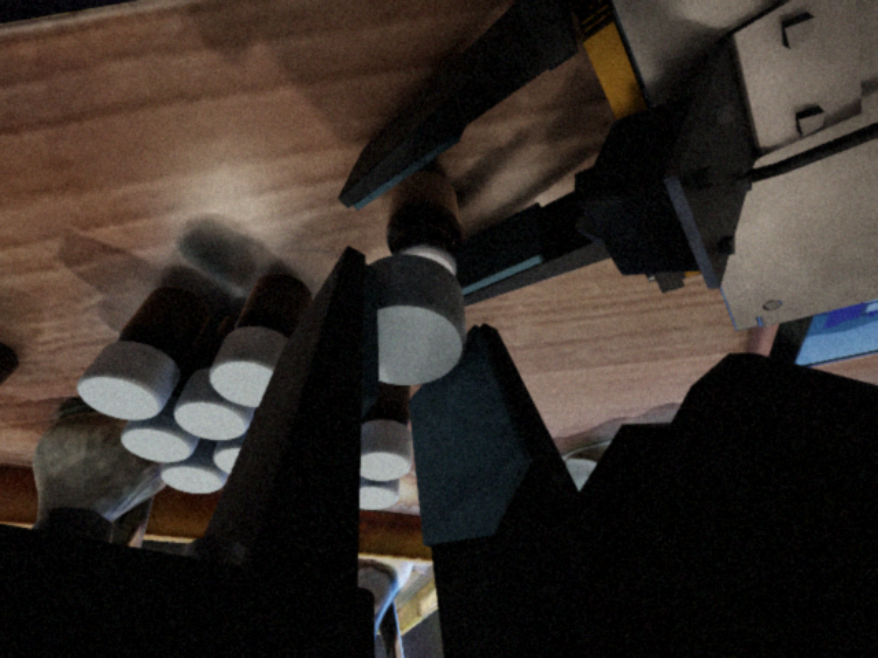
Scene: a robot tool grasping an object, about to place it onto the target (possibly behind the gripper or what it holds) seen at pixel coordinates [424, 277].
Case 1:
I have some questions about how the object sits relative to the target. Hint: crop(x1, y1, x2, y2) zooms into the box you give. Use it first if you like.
crop(310, 160, 570, 420)
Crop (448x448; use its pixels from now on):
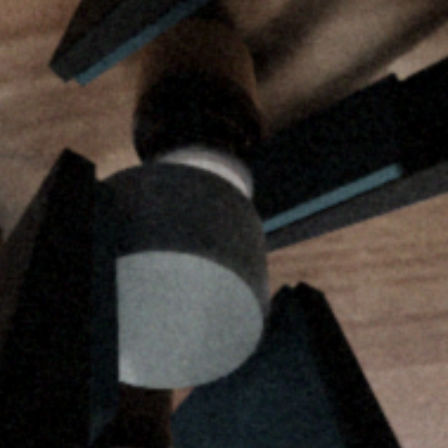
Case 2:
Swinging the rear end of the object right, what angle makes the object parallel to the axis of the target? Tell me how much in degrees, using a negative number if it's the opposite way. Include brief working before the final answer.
Leading end at [167, 243]
10 mm back along its center line: [165, 293]
If it were straight, that would be at [166, 292]
The difference has a component of 0.6 px left
At about 7.72 px/mm, that's 0.6 / 7.72 = 0.1 mm
Its rear end leans asin(0.1 / 10) = 1° that way, so its leading end points right
Answer: +1
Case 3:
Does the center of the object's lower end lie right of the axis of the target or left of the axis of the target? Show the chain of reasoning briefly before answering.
Leading end at [167, 243], target at [197, 203]
Gap along the axis ≈ 19.7 mm
Pushed straight on, it lands at [170, 166]
Its miss has a component of 27.4 px left
Scale that way ≈ 6.11 px/mm
Offset = 27.4 / 6.11 = 4.5 mm
Answer: Left
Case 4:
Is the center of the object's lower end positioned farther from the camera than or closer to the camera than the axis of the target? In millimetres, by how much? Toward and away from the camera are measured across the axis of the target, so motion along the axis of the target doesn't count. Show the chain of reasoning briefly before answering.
Leading end at [167, 243], target at [197, 203]
Gap along the axis ≈ 19.7 mm
Pushed straight on, it lands at [170, 166]
Its miss has a component of 35.7 px closer to the camera
Scale that way ≈ 5.11 px/mm
Offset = 35.7 / 5.11 = 7.0 mm
Answer: Closer, 7.0 mm
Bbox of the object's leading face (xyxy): [69, 161, 264, 312]
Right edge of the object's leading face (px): [264, 245]
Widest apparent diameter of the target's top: 101 px
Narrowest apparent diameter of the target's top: 83 px
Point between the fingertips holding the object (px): [143, 313]
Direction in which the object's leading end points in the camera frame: [-0.03, -0.69, 0.72]
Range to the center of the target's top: 12.1 cm
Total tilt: 1 degree
